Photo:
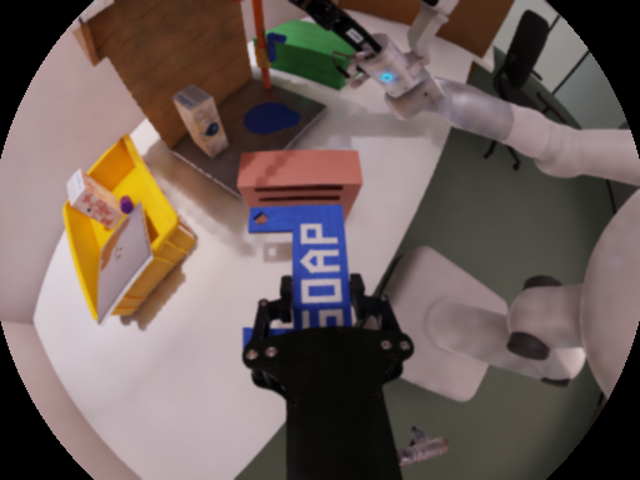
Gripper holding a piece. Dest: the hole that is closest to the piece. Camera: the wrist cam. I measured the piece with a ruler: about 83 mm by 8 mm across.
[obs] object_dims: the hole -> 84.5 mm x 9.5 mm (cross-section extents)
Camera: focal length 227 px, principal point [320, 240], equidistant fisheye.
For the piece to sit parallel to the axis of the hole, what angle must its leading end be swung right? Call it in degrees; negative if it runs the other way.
-1

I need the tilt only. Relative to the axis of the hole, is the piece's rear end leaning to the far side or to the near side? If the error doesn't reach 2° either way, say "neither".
Near side

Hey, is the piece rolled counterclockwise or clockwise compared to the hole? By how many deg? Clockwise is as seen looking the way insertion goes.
1° counterclockwise

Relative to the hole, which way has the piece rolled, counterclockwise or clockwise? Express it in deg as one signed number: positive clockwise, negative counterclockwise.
-1

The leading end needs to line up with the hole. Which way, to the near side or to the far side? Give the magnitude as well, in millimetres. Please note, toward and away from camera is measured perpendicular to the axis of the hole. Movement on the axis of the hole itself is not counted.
Unclear from this view: probably between 7.0 mm to the near side and 3.0 mm to the far side. I'd look again from closer, or from another side.

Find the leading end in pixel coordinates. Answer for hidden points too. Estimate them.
[295, 207]

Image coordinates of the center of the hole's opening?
[298, 188]

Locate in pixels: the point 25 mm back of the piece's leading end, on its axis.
[295, 232]

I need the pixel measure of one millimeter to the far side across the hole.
0.5

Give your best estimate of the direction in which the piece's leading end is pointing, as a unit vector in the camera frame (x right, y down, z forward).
[-0.04, -0.92, 0.39]

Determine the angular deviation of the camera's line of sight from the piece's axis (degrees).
59

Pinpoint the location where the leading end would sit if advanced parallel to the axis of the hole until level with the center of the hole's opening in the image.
[295, 188]
